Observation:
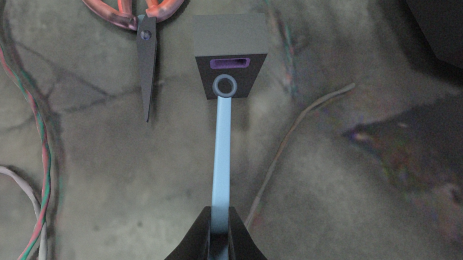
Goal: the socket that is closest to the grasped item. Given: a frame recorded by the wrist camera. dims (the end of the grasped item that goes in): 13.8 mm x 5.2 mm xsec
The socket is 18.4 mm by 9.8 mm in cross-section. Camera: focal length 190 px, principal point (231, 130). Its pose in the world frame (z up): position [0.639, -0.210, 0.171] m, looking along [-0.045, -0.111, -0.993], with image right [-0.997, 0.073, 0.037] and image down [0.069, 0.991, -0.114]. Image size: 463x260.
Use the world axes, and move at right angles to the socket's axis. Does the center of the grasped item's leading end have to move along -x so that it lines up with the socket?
Yes
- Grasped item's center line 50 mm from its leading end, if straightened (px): (231, 163)
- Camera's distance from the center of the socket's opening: 11.4 cm
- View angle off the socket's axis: 64°

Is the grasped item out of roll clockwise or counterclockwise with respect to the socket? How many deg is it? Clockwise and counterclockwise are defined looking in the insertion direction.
Clockwise, 11°

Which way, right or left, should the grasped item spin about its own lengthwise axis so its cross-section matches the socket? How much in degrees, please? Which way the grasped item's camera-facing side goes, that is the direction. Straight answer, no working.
Left, 11°
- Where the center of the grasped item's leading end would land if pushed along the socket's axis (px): (224, 65)

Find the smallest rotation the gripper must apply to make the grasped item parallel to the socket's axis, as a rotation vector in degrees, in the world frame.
[1, 0, 6]
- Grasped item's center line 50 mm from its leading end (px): (221, 163)
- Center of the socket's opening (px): (229, 63)
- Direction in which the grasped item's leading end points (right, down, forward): [0.03, -0.99, 0.10]

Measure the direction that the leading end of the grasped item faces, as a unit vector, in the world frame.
[-0.11, -0.99, 0.01]

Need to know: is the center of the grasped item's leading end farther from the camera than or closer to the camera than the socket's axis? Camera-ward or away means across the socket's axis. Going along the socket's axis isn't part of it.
Farther

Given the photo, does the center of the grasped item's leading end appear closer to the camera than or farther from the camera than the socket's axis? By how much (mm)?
Farther, 2 mm
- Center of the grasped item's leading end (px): (225, 75)

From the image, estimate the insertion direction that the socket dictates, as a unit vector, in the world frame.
[0.00, -1.00, 0.00]

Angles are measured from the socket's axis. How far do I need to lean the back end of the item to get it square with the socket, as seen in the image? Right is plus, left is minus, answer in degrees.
6°

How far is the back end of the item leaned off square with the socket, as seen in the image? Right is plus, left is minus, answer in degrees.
-6°
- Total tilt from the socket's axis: 6°
